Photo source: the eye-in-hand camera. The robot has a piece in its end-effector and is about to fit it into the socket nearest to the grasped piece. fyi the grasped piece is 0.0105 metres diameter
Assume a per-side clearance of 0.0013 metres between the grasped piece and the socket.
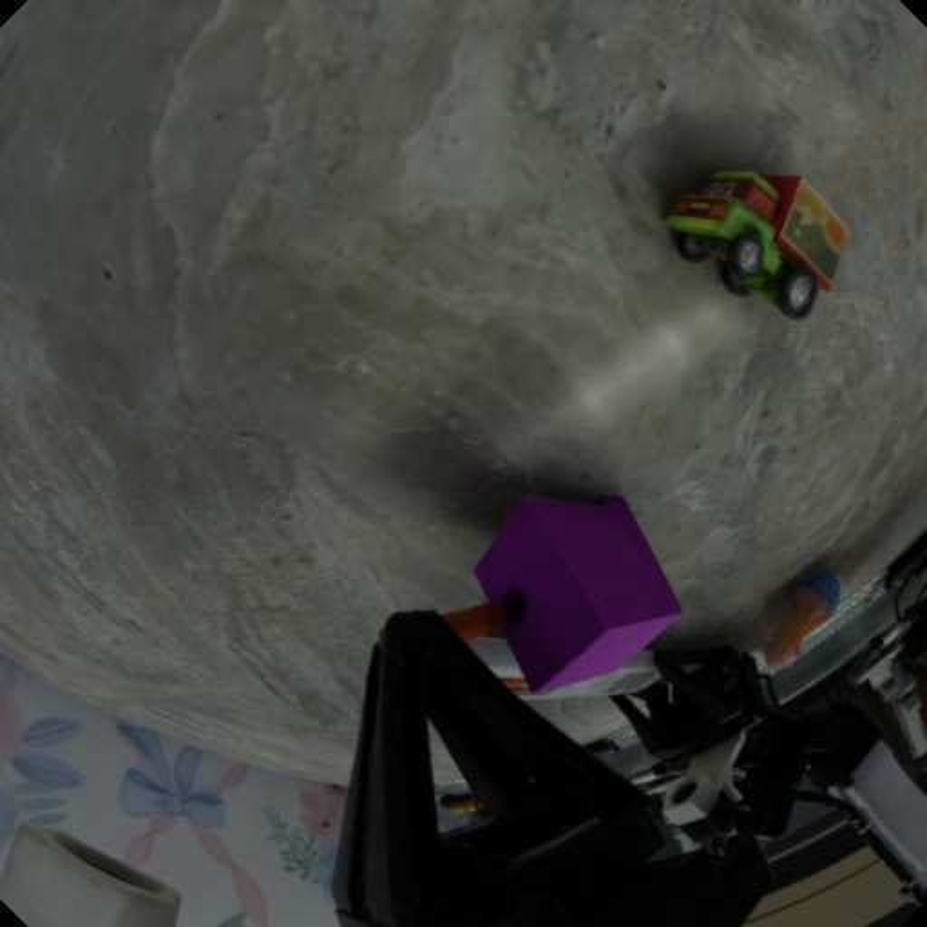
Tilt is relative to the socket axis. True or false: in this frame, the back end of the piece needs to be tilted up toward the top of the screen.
True
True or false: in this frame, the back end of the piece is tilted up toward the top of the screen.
False
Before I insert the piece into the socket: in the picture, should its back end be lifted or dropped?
Lifted
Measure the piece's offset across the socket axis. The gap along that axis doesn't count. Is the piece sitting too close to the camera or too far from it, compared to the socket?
Too far
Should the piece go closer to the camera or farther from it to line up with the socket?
Closer
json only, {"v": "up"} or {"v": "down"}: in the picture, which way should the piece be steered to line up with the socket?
{"v": "up"}
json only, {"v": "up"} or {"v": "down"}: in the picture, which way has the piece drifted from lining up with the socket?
{"v": "down"}
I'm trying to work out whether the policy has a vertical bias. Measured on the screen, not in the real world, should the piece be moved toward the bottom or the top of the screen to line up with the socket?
Top
